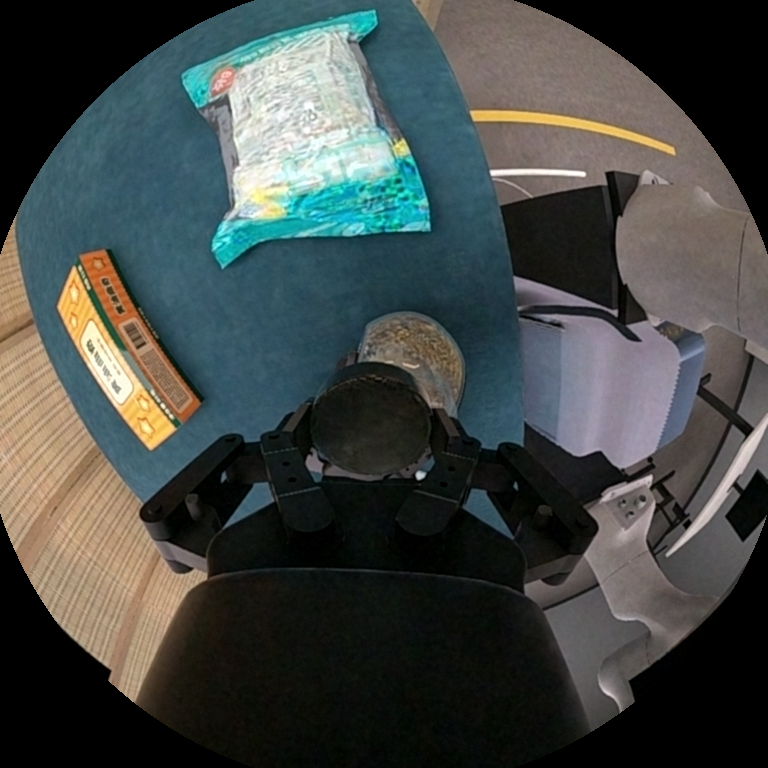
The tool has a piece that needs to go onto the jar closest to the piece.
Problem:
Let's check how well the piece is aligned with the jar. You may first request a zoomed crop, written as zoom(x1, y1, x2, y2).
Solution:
zoom(180, 220, 480, 520)
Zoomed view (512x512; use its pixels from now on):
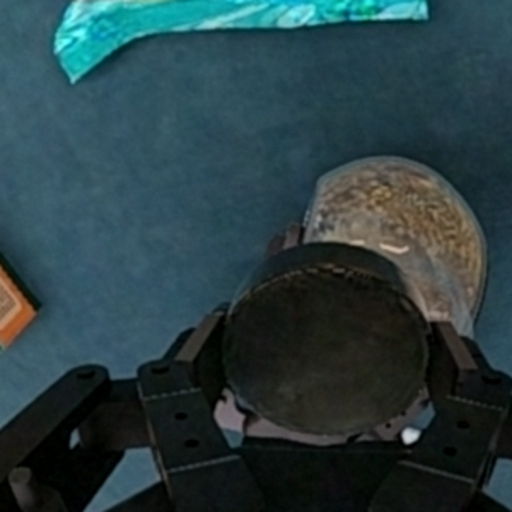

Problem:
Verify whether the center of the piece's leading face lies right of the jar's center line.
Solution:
no

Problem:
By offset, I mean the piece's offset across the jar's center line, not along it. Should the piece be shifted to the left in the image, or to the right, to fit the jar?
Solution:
It should be shifted to the right.

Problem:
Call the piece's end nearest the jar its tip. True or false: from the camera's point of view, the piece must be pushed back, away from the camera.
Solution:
True

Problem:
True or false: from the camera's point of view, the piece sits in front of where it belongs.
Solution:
True
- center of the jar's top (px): [389, 345]
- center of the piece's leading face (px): [328, 331]
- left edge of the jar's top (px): [302, 351]
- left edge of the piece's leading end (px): [232, 336]
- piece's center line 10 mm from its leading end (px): [327, 349]
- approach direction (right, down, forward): [-0.02, -0.46, 0.89]
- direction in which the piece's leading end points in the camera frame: [-0.01, -0.47, 0.88]
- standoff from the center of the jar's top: 5 mm
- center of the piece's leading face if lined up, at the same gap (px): [390, 353]
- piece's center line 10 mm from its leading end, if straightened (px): [328, 349]
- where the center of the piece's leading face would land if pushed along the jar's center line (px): [328, 323]
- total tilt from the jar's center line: 1°
